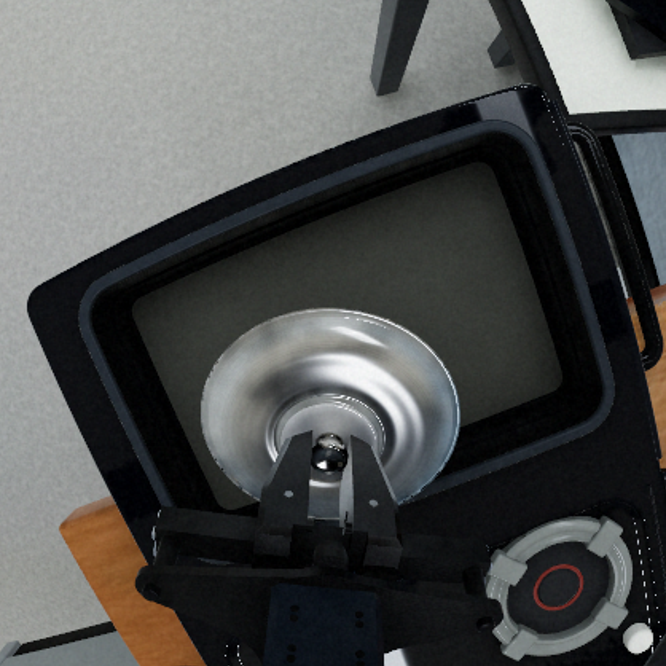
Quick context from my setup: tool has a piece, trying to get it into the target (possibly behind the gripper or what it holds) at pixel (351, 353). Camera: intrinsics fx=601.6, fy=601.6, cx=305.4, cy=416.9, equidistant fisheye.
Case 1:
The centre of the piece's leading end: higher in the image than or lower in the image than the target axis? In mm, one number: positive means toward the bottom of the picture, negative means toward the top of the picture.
19.1
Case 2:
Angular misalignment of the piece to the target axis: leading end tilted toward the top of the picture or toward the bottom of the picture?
up
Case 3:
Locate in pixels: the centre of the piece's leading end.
(330, 425)
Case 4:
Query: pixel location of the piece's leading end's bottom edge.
(329, 518)
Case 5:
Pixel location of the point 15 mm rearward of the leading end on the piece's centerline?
(329, 451)
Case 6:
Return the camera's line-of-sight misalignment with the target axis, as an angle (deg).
9°
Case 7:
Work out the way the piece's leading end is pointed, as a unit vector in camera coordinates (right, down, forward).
[0.05, -0.58, 0.81]
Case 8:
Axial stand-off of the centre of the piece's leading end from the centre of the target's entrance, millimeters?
Hard to tell when looking along the axis: roughly 28 to 55 mm. A look from the side would help.
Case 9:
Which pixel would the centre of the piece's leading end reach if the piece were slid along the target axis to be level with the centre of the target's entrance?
(332, 395)
